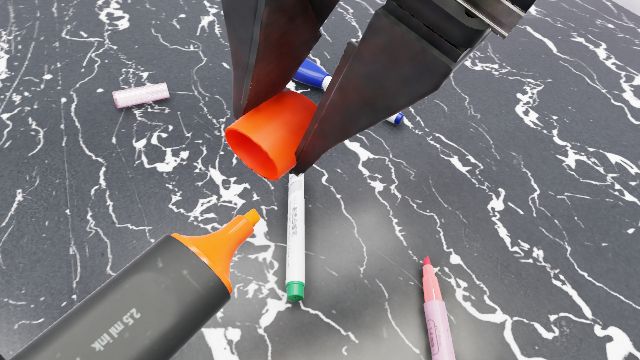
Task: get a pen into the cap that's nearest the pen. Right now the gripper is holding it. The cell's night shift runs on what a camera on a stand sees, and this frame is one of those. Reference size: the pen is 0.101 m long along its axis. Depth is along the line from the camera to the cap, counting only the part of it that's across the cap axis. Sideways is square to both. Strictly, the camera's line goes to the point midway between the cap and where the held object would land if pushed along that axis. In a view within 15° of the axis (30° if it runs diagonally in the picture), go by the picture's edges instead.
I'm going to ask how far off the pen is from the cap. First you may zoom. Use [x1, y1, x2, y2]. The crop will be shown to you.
[180, 120, 380, 320]
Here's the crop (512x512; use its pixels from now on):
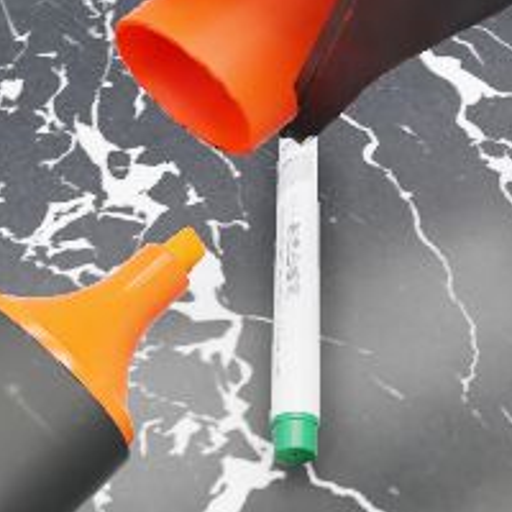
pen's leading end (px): x=200, y=236
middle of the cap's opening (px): x=182, y=88
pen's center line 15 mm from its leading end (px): x=119, y=309
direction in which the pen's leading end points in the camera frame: [0.57, -0.55, 0.61]
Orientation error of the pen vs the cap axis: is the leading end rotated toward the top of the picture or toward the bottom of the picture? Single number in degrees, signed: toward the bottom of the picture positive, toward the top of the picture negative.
1
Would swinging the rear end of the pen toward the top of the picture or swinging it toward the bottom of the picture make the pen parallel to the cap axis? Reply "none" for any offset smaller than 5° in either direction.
none
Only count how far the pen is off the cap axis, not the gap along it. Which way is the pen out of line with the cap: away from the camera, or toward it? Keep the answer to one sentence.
It is out of line toward the camera.
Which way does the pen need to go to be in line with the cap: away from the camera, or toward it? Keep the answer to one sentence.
It needs to go away from the camera.
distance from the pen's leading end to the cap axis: 17.1 mm
